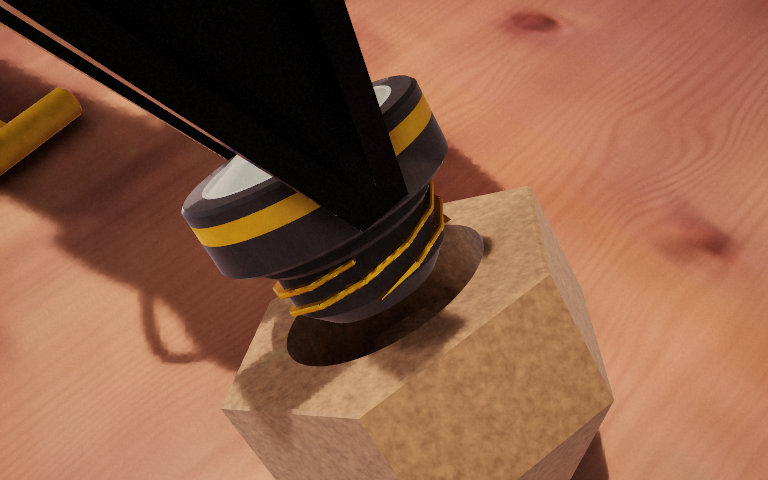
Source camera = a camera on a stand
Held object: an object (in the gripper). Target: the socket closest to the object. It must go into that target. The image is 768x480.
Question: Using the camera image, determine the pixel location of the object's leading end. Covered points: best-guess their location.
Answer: (379, 282)
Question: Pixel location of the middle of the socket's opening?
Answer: (382, 289)
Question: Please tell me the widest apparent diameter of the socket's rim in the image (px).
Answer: 225
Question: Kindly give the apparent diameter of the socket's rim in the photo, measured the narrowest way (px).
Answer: 90
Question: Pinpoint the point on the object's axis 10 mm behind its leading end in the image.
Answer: (356, 244)
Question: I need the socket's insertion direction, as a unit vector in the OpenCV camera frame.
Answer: [0.48, 0.81, 0.34]
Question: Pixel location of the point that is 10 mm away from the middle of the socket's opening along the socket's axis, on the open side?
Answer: (361, 255)
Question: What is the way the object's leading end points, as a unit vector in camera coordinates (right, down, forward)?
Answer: [0.46, 0.82, 0.35]
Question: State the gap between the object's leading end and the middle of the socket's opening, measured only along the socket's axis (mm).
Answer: 8.5
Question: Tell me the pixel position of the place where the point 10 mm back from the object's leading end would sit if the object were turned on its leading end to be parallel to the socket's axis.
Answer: (355, 244)
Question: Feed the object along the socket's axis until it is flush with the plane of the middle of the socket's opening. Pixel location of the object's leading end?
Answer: (398, 313)
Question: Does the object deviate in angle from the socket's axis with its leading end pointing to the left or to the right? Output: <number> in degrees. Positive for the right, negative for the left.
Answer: -1
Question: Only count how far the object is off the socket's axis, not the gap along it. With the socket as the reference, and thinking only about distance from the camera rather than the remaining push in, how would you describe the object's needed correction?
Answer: Further from the camera
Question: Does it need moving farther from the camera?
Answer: Yes.
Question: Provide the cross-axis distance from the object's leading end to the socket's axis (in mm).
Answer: 15.7
